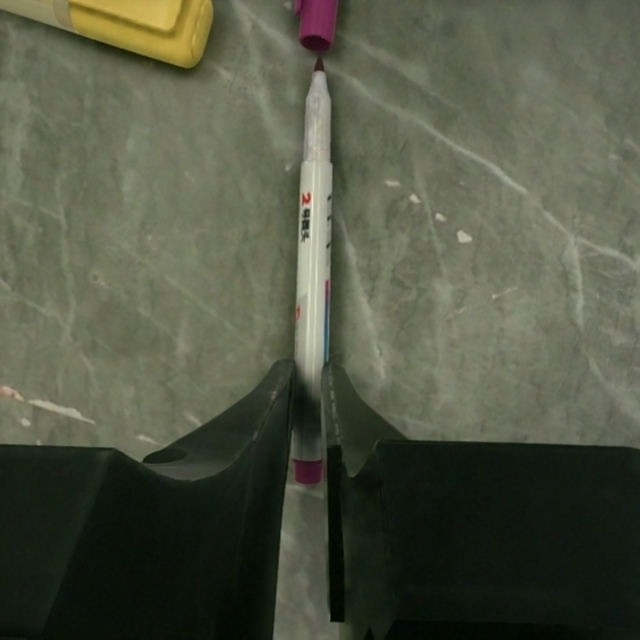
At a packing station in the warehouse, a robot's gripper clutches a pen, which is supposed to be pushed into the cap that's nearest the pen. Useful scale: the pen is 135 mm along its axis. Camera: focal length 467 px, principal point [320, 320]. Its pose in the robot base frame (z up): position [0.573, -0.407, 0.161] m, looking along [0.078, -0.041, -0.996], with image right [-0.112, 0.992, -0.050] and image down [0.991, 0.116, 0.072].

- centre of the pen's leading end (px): [319, 57]
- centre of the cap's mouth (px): [315, 43]
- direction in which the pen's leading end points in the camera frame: [0.03, -1.00, 0.03]
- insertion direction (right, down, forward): [0.11, -0.99, -0.08]
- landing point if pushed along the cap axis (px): [320, 46]
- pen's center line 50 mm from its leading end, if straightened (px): [302, 213]
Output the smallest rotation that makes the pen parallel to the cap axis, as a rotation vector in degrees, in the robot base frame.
[0, 6, -5]
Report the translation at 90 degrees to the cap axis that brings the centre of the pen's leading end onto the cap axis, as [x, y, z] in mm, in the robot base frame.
[0.0, -1.6, 1.8]
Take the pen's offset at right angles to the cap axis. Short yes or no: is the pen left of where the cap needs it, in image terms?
No
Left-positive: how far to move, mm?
2 mm
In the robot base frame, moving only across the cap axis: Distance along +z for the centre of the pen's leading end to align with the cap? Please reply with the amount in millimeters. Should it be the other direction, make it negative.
2
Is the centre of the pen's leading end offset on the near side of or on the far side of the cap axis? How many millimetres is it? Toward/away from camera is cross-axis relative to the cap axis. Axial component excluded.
far side, 2 mm
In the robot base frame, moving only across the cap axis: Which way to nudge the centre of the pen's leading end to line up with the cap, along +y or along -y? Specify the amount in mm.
-y, 2 mm
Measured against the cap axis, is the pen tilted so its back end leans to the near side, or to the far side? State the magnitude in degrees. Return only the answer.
near side, 6.7 degrees
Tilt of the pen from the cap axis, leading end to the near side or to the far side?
far side
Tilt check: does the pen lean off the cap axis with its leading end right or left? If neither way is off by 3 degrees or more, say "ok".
left
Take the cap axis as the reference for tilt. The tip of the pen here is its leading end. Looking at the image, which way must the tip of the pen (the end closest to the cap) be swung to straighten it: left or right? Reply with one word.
right
